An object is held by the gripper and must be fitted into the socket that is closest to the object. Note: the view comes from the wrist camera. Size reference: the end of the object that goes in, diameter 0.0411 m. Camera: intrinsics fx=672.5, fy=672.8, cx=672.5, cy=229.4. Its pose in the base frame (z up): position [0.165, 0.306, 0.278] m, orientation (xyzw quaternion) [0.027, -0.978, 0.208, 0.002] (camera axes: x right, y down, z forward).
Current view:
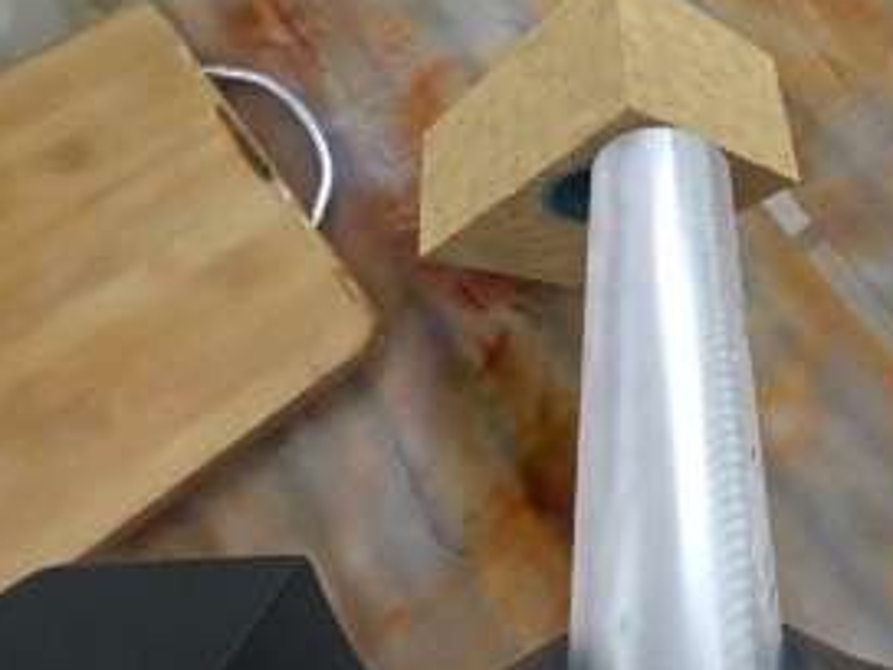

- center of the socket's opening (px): (613, 195)
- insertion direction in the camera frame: [-0.12, -0.91, 0.40]
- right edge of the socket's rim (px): (675, 189)
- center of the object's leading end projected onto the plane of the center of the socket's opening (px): (658, 155)

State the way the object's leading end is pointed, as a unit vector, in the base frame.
[0.08, -0.98, -0.21]

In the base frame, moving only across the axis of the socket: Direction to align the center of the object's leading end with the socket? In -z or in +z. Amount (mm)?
Hard to tell from this view: somewhere between 31.0 mm -z and 20.0 mm -z. A closer look or another angle would help.

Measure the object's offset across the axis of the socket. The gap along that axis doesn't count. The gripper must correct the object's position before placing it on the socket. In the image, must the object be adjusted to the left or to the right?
To the left

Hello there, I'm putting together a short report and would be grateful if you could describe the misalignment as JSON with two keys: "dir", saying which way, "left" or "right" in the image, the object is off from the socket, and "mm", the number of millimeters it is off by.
{"dir": "right", "mm": 15.7}

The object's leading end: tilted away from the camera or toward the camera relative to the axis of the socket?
away

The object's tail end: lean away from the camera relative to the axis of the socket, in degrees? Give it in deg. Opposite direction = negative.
-12
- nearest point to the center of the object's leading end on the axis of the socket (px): (614, 213)
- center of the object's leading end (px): (660, 173)
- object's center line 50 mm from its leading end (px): (665, 321)

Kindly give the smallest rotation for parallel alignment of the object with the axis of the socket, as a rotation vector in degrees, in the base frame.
[-12, -2, 5]

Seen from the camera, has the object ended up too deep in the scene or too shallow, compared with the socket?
Too shallow

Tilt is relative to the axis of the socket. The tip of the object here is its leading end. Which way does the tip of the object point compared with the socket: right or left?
Right

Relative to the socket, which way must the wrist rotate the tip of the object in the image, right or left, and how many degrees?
Left, 5 degrees
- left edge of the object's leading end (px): (592, 176)
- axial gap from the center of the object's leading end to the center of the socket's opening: 6.5 mm
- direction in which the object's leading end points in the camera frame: [-0.04, -0.81, 0.58]
